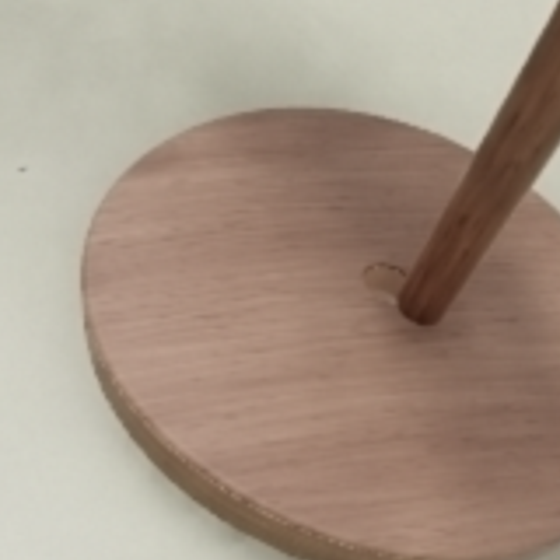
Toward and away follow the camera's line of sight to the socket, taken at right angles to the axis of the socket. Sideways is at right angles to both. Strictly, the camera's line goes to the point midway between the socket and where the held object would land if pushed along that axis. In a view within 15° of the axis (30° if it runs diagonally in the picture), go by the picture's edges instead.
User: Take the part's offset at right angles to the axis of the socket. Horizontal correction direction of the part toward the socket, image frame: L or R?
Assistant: L
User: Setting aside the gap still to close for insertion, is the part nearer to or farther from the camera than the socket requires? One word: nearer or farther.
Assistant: nearer
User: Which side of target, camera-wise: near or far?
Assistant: Near.
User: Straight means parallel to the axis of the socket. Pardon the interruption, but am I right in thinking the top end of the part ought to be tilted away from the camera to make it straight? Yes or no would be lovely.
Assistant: Yes
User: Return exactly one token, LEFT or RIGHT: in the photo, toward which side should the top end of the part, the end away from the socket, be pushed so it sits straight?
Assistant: LEFT
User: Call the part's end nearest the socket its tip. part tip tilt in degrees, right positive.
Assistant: -3
